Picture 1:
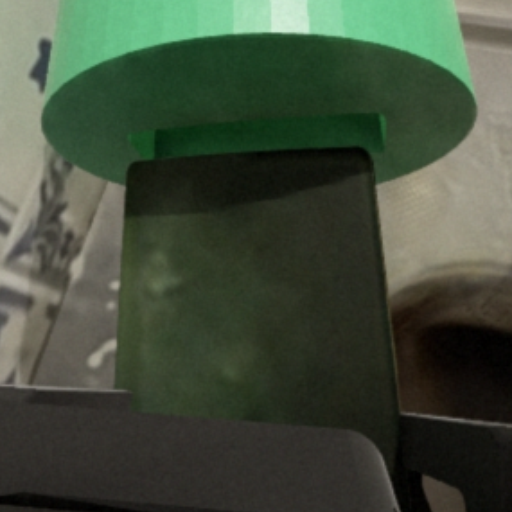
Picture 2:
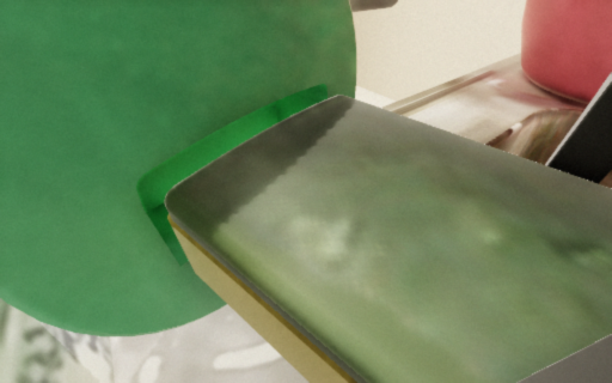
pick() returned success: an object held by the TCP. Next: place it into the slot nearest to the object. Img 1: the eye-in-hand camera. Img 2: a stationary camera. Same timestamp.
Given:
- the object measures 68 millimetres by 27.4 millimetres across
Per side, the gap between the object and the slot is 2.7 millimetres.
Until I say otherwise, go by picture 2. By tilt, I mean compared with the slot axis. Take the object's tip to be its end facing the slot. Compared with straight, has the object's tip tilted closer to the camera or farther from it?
Closer to the camera.

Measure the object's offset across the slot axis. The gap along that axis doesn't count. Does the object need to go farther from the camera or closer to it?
Farther from the camera, by 3.2 mm.

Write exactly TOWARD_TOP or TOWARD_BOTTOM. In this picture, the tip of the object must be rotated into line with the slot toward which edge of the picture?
TOWARD_BOTTOM

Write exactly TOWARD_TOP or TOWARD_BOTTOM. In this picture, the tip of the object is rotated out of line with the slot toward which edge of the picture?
TOWARD_TOP
